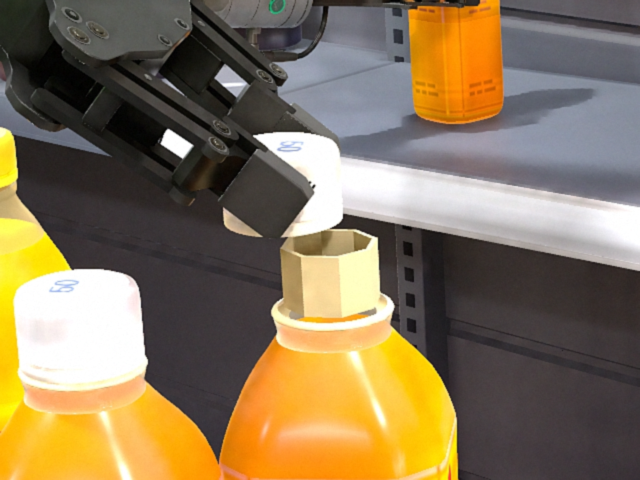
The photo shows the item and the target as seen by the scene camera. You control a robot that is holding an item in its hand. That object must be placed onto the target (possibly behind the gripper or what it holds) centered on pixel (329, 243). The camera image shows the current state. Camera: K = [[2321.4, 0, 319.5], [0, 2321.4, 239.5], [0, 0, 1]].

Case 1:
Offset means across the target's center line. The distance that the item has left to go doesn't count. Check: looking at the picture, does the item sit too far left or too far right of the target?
Too far left

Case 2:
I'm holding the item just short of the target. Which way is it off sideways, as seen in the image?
Left.

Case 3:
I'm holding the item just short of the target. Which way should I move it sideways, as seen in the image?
Right.

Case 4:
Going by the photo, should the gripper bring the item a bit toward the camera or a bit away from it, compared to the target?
A bit toward the camera, 6 mm.
